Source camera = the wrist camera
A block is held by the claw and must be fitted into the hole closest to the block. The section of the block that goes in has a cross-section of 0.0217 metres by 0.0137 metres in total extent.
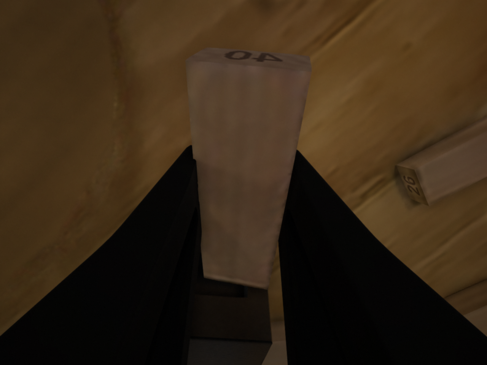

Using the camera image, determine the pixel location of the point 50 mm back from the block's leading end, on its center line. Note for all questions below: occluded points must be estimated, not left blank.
[247, 135]
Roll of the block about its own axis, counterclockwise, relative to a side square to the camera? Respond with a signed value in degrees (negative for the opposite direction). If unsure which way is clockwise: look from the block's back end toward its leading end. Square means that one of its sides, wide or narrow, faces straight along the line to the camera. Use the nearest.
-7
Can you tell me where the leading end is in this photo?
[239, 266]
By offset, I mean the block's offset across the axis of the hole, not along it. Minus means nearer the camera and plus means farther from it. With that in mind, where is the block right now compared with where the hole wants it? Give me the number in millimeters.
-5 mm
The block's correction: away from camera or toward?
Away from the camera.
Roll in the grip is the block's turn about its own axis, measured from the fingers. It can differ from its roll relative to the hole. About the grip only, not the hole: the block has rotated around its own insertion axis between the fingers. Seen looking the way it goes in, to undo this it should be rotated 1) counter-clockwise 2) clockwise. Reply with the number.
1
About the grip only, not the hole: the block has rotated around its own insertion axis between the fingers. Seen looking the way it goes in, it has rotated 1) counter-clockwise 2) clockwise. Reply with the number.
2
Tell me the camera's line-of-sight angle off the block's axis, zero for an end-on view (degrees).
34°
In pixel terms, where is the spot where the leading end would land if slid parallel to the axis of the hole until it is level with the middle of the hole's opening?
[234, 288]
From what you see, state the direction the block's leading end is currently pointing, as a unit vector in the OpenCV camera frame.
[-0.05, 0.79, 0.61]
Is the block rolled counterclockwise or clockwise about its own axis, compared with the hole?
clockwise
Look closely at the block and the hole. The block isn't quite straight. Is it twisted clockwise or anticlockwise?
clockwise
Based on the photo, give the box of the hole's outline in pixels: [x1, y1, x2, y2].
[176, 251, 247, 298]
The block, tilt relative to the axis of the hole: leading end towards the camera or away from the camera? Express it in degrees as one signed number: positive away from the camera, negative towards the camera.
+1
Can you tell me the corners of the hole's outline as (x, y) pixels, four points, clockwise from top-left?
[185, 251], [247, 256], [247, 298], [176, 292]
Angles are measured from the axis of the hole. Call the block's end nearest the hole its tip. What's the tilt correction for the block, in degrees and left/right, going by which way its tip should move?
5° left
